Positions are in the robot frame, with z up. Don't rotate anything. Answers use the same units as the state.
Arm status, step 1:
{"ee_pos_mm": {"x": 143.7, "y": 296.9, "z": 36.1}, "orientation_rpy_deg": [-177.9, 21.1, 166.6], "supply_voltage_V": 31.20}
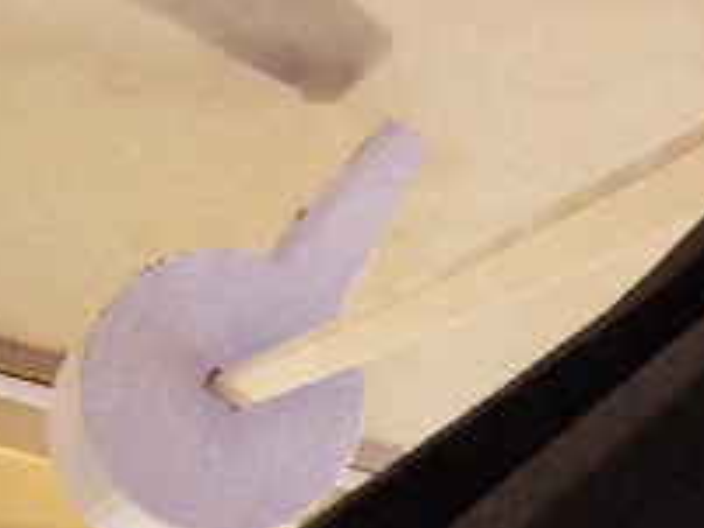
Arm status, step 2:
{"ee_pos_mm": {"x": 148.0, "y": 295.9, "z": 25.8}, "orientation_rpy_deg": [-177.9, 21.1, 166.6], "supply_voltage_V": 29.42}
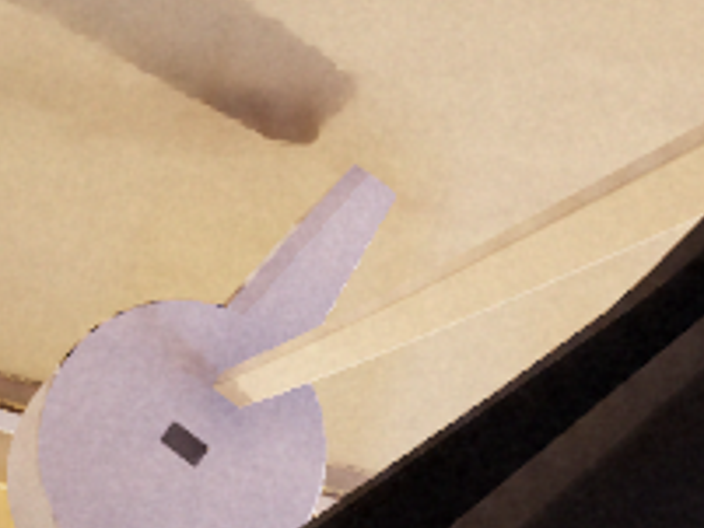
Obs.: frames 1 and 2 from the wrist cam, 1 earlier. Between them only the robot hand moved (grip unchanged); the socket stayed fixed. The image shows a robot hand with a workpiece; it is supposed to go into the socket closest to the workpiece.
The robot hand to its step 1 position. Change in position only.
{"x": -4.3, "y": 1.0, "z": 10.3}
